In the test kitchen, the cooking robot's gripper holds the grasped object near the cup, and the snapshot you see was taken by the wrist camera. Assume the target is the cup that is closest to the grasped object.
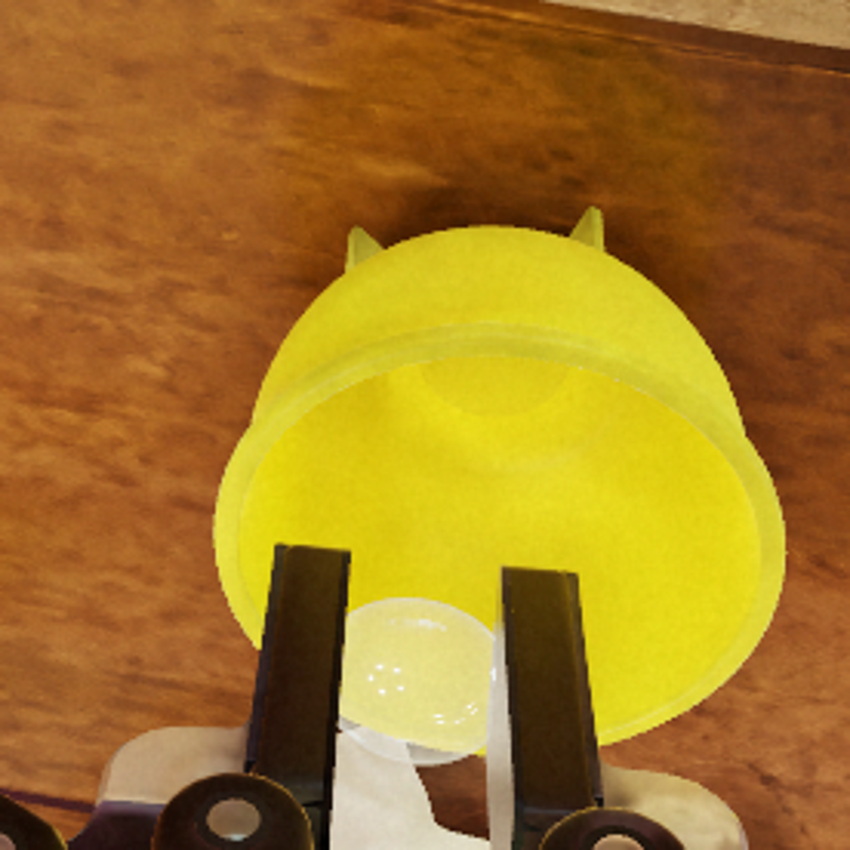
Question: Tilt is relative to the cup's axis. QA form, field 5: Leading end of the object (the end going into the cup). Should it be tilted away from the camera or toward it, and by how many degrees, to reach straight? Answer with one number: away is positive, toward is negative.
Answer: -3°

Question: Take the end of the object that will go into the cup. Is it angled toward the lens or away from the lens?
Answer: Away from the lens
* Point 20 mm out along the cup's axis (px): (496, 717)
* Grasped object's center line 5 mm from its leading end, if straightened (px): (414, 699)
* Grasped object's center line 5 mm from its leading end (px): (414, 697)
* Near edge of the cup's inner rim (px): (501, 357)
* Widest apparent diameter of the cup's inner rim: 524 px
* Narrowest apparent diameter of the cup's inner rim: 382 px
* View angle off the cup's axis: 45°
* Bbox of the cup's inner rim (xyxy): [237, 359, 759, 741]
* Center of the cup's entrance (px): (495, 561)
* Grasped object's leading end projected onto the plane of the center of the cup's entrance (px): (419, 557)
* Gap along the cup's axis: 13.6 mm
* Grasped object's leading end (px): (415, 658)
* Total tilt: 3°
